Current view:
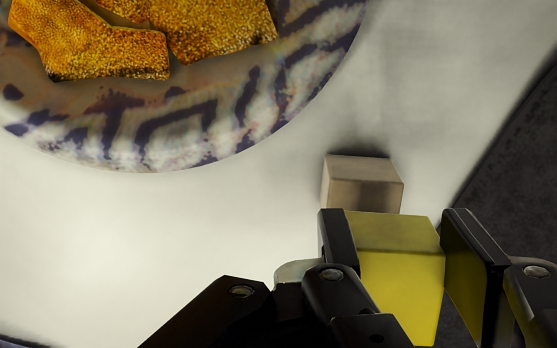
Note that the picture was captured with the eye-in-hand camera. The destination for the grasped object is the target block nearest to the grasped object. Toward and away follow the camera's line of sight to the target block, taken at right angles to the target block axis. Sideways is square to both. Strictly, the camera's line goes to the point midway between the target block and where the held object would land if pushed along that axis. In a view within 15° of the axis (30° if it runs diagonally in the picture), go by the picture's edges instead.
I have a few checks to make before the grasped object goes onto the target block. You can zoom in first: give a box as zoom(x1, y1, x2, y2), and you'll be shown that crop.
zoom(290, 130, 490, 330)
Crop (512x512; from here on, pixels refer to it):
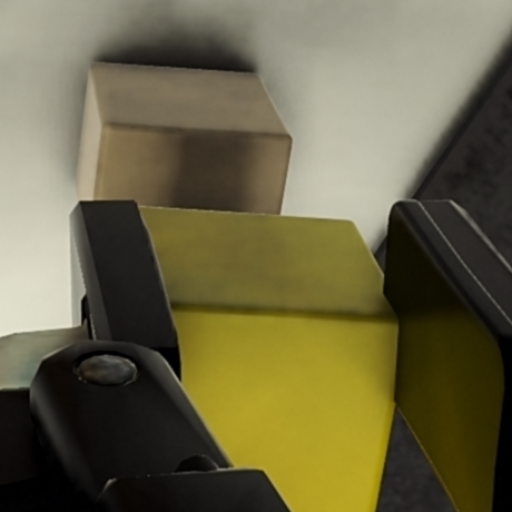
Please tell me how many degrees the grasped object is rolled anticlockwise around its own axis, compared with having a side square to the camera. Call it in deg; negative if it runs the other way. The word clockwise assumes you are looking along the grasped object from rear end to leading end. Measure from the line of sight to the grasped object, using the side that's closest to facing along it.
-26.6
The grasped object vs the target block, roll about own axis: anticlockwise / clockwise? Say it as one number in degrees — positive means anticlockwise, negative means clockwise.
0.2
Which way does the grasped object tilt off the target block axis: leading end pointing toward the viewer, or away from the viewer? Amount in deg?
1.3° away
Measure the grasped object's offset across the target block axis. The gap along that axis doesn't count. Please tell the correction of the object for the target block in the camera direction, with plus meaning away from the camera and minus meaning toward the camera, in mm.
-3 mm
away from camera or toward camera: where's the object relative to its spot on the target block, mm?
away from camera, 3 mm
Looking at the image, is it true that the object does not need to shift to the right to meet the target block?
No
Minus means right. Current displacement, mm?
2 mm
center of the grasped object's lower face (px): (219, 318)
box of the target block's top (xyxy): [84, 123, 295, 279]
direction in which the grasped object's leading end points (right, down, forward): [-0.02, -0.31, 0.95]
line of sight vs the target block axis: 24.6°
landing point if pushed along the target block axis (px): (184, 228)
